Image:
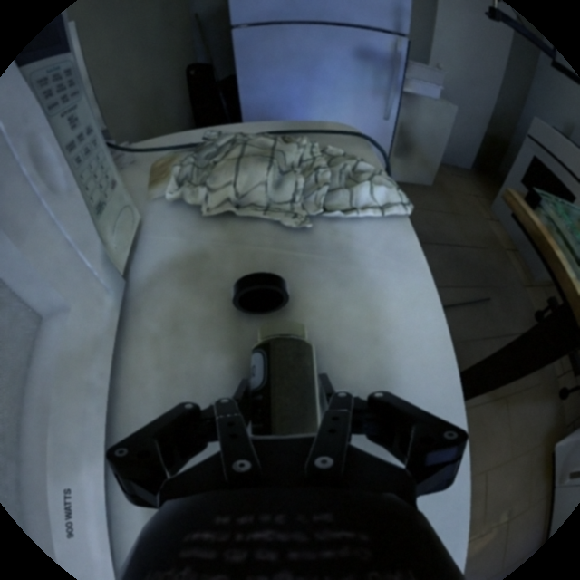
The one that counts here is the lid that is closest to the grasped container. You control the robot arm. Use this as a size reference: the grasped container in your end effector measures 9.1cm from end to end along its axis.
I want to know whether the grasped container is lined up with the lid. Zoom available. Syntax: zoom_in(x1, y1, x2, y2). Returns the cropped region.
zoom_in(160, 240, 390, 470)
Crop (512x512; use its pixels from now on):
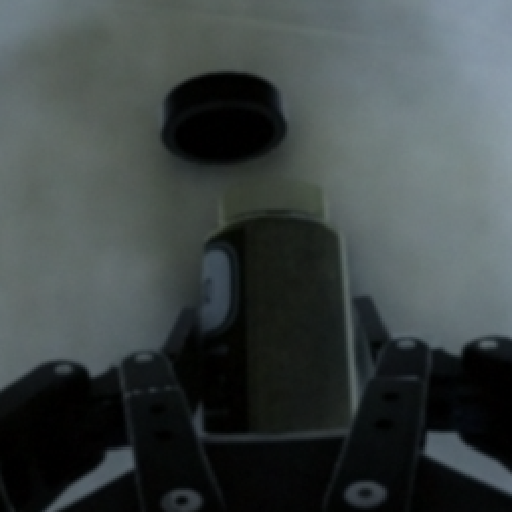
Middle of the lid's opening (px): (224, 135)
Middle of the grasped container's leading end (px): (273, 201)
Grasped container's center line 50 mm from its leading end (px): (278, 355)
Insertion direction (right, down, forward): [-0.14, -0.83, 0.54]
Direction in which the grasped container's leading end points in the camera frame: [-0.04, -0.84, 0.54]
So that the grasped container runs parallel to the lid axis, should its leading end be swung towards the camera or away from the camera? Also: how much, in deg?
Away, 0.2°
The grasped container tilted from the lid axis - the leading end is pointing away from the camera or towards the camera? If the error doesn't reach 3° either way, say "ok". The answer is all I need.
ok
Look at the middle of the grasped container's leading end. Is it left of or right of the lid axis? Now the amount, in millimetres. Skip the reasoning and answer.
Right, 13.7 mm
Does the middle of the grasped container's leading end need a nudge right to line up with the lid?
No
